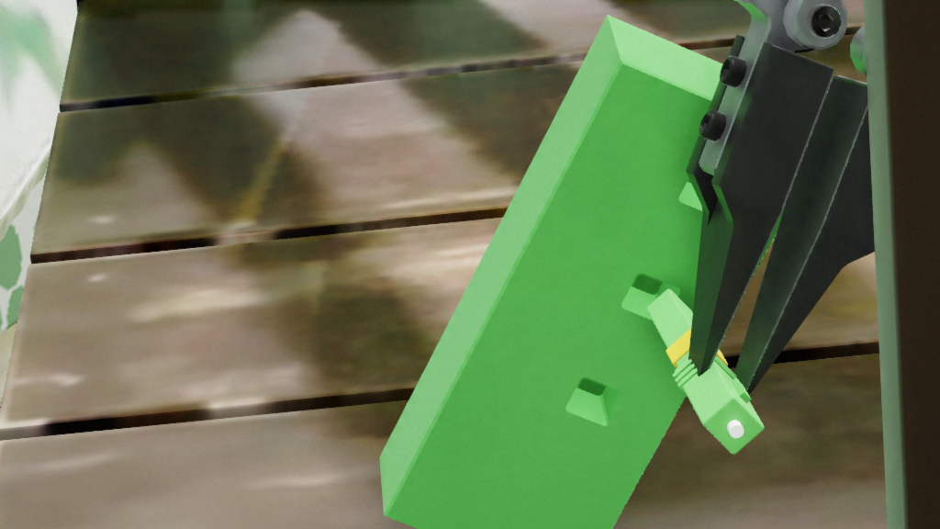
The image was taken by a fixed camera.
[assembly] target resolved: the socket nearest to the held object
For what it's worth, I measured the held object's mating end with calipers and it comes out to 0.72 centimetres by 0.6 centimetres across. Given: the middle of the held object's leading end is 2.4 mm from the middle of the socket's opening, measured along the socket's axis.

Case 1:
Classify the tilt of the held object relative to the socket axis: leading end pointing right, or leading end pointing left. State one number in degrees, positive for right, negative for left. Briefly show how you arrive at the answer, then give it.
Leading end at (668,309)
50 mm back along its center line: (734,426)
If it were straight, that would be at (704,438)
The difference has a component of 31.6 px right
At about 5.85 px/mm, that's 31.6 / 5.85 = 5.4 mm
Its back end leans asin(5.4 / 50) = 6° that way, so its leading end points left
=> -6
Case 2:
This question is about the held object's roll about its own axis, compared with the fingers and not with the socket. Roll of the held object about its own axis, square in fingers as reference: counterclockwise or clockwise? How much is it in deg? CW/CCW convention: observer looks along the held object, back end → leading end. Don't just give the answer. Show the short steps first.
Across its leading end, its midline runs from (656,320) to (680,298)
Square in the fingers, that would run from (662,323) to (675,295)
So it's rolled about 25° clockwise
=> clockwise, 25°
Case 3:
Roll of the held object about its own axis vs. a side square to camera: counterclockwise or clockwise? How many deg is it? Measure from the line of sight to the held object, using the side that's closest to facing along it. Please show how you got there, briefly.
Across its leading end, its midline runs from (656,320) to (680,298)
Square to the camera, that would run from (654,317) to (682,301)
So it's rolled about 14° counterclockwise
=> counterclockwise, 14°
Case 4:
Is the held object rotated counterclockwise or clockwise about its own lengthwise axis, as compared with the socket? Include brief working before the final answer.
Across its leading end, its midline runs from (656,320) to (680,298)
Matched to the socket, that would run from (661,323) to (675,295)
So it's rolled about 23° clockwise
=> clockwise
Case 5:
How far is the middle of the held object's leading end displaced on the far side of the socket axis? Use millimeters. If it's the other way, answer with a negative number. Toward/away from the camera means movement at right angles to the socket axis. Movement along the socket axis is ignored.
2.0
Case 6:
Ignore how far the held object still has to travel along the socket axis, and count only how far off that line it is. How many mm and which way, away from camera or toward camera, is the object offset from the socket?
2.0 mm away from the camera.
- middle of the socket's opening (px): (650,298)
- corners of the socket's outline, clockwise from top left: (638,271), (682,289), (663,324), (619,307)
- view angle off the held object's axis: 27°
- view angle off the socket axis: 27°
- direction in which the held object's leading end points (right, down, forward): [-0.16, -0.39, 0.91]
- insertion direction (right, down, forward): [-0.06, -0.43, 0.90]
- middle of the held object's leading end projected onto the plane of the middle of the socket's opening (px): (667,303)
